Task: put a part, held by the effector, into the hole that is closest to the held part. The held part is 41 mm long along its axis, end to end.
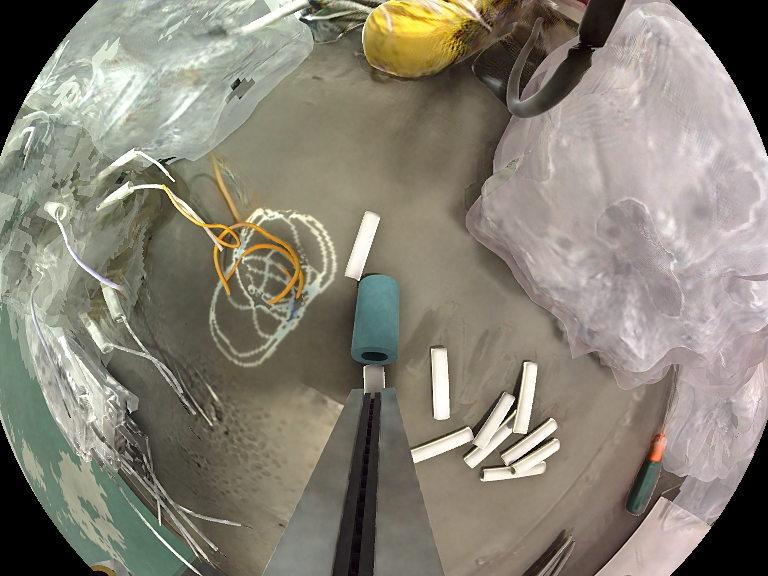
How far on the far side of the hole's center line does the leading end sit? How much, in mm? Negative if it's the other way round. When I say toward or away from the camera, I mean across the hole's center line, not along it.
+1.5
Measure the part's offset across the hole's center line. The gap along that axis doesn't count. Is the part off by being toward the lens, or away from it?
Away from the lens, 1.5 mm.
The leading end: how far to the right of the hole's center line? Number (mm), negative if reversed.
-0.1
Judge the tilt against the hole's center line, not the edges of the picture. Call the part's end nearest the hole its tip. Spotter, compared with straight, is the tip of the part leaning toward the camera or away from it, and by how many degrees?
Toward the camera, 6°
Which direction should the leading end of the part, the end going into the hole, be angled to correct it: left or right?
right
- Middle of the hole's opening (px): [374, 356]
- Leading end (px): [373, 366]
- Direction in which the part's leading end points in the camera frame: [-0.05, -0.85, 0.52]
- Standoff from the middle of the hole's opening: 3.5 mm
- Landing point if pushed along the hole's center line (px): [374, 358]
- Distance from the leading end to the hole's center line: 1.5 mm
